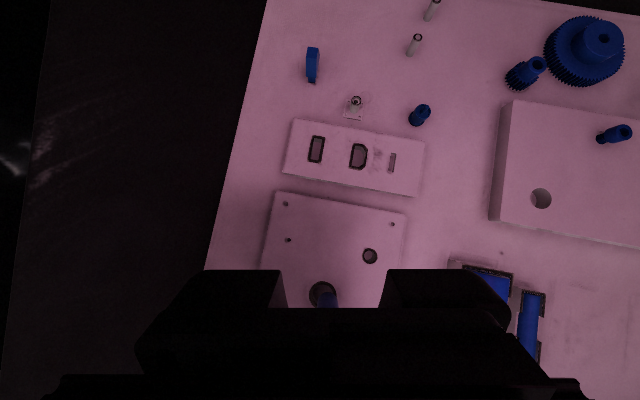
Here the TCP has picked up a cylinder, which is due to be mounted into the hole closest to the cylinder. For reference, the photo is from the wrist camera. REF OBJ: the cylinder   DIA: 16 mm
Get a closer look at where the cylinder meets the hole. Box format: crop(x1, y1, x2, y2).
crop(280, 250, 380, 350)
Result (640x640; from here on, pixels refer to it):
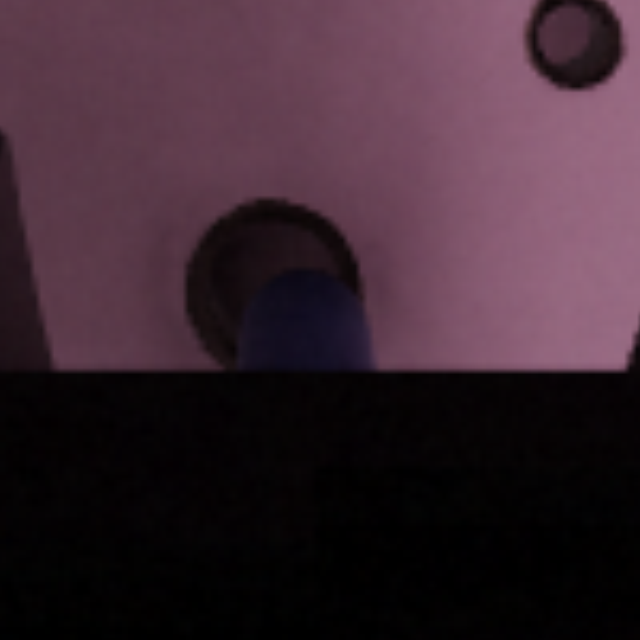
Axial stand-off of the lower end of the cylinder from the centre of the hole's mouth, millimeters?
Hard to tell from this far: probably 0 to 17 mm. A closer look would settle it.
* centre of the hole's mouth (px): [273, 290]
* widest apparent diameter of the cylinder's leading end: 135 px
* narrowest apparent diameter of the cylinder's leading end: 129 px
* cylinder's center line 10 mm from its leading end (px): [306, 365]
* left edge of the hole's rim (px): [205, 292]
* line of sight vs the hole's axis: 17°
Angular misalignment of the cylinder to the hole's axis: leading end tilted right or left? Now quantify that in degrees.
0°
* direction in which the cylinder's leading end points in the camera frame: [0.02, 0.10, 1.00]
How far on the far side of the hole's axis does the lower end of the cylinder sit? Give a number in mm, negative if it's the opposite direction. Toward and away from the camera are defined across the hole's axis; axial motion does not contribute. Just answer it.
4.0
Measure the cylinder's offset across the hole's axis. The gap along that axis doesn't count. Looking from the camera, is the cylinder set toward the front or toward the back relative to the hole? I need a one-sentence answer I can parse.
It is set toward the back.
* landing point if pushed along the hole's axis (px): [304, 322]
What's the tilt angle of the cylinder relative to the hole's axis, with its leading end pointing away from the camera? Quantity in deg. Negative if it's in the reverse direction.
0
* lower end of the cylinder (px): [305, 334]
